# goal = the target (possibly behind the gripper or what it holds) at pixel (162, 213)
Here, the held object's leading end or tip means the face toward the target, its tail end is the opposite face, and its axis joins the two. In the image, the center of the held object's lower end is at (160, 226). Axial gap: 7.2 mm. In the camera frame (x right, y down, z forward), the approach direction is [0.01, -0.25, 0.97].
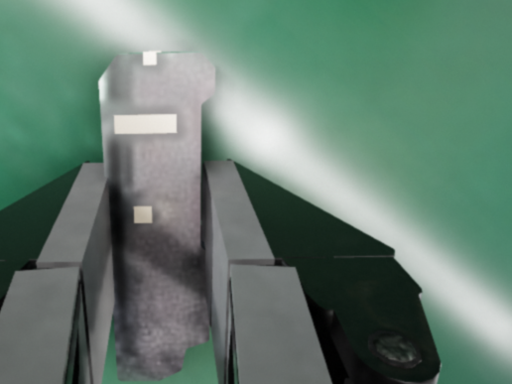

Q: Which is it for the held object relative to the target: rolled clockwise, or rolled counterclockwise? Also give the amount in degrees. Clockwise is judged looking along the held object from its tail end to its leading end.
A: 0 degrees
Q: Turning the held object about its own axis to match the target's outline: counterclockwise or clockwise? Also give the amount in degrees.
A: 0 degrees
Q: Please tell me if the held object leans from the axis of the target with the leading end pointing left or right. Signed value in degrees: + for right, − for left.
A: +1
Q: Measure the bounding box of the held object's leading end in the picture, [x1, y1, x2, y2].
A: [101, 51, 212, 368]
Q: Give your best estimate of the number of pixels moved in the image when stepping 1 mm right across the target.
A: 4.5
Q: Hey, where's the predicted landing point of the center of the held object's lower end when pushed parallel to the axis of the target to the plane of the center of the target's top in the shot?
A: (160, 212)
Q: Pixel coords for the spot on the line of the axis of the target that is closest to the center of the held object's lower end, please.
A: (162, 226)
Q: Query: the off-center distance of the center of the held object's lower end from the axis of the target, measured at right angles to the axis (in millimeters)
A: 0
